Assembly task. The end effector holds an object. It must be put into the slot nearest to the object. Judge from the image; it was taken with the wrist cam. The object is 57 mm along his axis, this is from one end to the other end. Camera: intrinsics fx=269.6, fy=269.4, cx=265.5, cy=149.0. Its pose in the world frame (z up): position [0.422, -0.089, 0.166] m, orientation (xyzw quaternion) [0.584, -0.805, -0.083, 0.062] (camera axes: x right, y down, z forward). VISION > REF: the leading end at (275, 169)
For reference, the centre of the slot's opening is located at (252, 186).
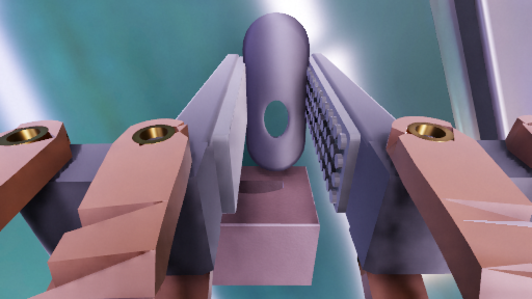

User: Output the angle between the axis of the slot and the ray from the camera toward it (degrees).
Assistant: 52 degrees

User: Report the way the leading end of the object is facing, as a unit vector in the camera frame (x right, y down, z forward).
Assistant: [0.01, 0.94, 0.34]

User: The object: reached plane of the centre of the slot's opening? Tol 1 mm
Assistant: No

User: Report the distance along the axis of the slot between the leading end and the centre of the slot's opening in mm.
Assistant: 5.5 mm

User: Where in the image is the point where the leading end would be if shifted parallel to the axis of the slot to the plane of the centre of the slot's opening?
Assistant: (275, 180)

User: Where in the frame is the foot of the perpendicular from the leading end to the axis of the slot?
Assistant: (252, 175)

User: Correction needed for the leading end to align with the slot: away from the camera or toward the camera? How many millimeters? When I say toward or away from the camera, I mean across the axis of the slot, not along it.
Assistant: Toward, 4.5 mm

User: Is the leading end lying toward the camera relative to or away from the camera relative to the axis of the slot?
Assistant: Away

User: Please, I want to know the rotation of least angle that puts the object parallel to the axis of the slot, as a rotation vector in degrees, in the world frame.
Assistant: [-3, -10, -1]

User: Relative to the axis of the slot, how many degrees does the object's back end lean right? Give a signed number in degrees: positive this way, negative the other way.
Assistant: -1

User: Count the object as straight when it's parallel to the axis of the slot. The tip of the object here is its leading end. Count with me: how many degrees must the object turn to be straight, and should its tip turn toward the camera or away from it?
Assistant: 11 degrees, away from the camera.

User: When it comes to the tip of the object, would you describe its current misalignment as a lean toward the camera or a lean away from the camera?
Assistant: Toward
